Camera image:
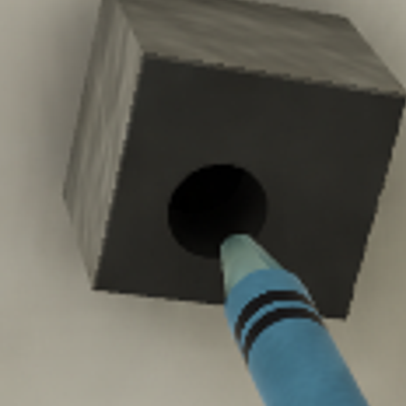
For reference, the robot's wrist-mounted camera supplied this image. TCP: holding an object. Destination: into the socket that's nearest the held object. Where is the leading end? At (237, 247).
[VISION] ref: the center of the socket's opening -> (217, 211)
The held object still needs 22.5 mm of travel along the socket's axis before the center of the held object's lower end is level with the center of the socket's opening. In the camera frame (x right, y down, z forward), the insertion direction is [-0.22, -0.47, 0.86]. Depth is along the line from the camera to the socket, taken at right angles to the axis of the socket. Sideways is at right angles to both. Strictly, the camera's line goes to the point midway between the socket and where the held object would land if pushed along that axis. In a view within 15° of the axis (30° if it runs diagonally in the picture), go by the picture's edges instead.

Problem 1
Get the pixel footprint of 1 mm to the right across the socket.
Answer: 9.2

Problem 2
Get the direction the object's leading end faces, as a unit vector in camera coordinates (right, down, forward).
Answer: [-0.22, -0.47, 0.85]

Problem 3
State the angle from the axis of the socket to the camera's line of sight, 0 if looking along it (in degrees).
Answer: 26.3

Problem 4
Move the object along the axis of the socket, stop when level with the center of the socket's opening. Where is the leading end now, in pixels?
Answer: (194, 160)

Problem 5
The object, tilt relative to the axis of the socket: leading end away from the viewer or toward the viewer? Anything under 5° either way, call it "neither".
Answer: neither

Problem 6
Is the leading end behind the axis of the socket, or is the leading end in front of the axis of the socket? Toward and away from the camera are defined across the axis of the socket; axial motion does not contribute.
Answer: in front

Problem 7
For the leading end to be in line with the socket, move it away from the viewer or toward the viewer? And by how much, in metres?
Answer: 0.0067 m away
